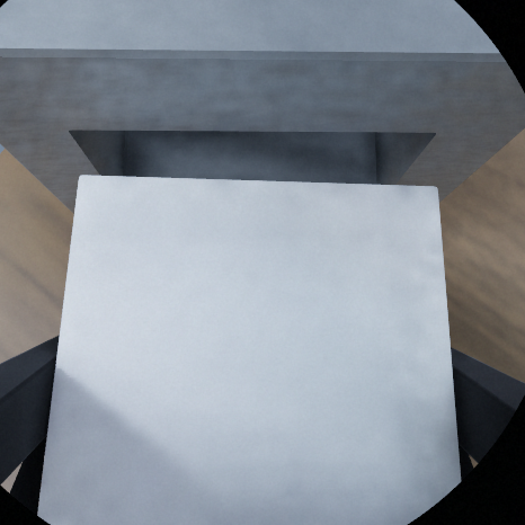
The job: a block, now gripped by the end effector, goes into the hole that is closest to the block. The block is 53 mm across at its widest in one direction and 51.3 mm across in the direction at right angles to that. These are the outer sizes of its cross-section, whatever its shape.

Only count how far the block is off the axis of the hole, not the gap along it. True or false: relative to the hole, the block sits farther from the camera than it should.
False

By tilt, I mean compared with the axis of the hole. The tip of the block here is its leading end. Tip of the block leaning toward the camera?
No

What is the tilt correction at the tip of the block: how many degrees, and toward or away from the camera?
9.4° toward the camera

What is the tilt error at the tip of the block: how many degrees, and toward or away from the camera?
9.4° away from the camera
